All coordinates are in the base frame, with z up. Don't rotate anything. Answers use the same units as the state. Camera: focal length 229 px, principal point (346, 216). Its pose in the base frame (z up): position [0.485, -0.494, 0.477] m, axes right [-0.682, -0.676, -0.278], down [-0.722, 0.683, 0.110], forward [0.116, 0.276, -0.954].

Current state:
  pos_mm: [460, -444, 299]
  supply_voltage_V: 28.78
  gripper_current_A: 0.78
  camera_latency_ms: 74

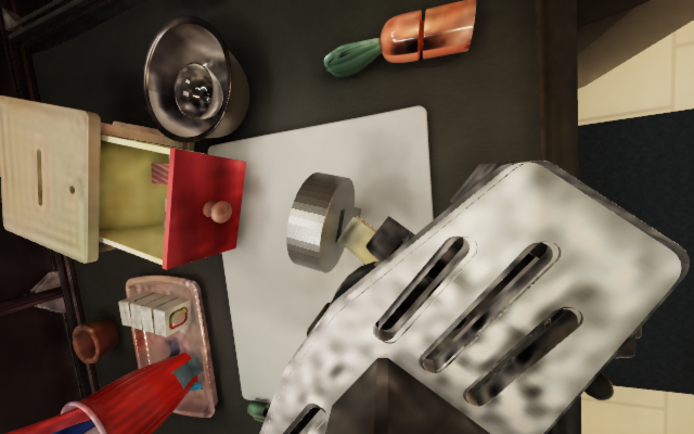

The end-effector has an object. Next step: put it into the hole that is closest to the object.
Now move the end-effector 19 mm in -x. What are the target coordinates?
[441, -444, 299]

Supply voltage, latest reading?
28.78 V
